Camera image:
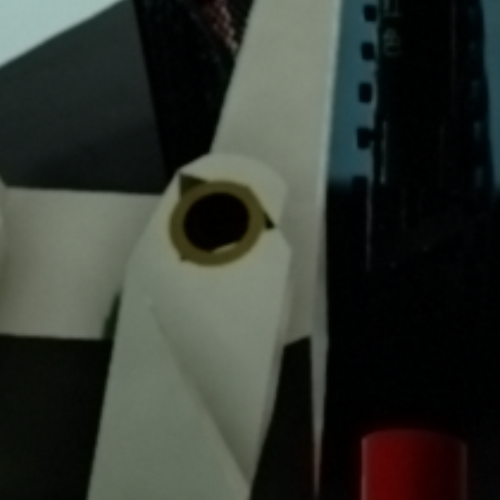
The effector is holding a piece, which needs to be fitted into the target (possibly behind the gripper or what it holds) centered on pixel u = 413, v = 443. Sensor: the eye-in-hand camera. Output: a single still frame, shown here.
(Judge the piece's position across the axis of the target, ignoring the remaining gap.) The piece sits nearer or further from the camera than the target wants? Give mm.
Further, 2 mm.

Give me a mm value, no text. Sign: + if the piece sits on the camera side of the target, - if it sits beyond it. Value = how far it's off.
-2

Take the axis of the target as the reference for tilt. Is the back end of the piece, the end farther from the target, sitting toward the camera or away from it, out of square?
Toward the camera

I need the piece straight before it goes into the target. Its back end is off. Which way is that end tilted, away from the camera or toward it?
Toward the camera.

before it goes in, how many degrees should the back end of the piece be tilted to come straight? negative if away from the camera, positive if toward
-28°
